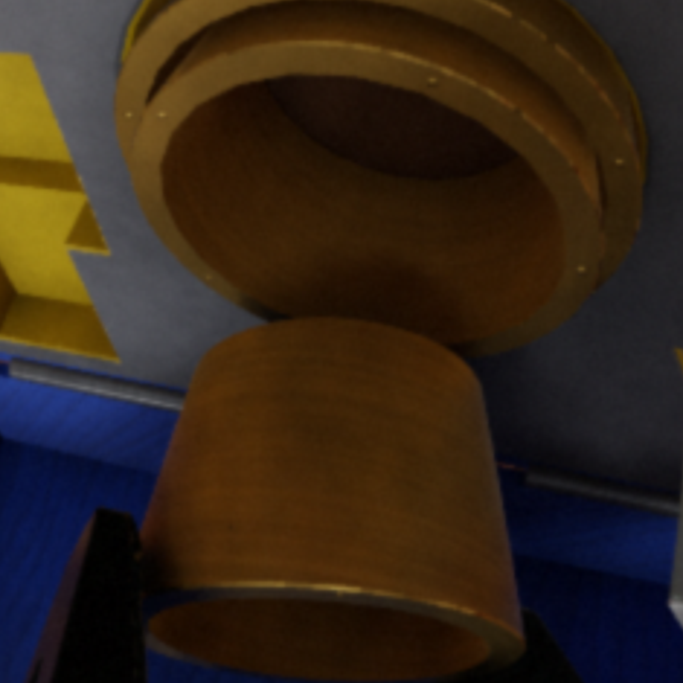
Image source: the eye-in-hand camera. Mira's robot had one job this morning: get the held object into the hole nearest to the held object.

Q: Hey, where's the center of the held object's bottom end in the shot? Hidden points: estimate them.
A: [337, 395]
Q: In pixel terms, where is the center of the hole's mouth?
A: [358, 230]
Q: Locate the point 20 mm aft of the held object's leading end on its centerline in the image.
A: [325, 556]
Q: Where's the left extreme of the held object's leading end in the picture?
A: [192, 377]
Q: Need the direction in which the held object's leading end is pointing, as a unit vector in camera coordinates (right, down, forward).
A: [0.09, -0.90, 0.43]
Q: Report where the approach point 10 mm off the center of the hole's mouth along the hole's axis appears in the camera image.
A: [335, 308]
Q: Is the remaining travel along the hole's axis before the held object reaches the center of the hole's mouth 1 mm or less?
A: No
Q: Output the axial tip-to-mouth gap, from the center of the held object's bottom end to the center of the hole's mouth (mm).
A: 9.2
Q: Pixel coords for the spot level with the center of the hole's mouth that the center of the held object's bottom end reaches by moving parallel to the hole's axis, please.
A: [355, 330]
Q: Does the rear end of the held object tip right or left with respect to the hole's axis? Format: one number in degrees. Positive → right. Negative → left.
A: 10.1
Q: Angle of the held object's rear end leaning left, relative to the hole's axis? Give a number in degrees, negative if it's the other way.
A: -10.1
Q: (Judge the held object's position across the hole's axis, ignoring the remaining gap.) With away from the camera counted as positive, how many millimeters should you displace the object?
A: -19.8 mm
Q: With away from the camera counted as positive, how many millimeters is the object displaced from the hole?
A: 19.8 mm
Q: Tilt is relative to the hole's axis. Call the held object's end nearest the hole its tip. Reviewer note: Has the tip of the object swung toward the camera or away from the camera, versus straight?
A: The tip has swung 2.8° away from the camera.
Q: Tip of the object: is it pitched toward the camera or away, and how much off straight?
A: Away, 2.8°
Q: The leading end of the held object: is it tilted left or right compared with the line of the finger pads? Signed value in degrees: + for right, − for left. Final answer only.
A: 0.0
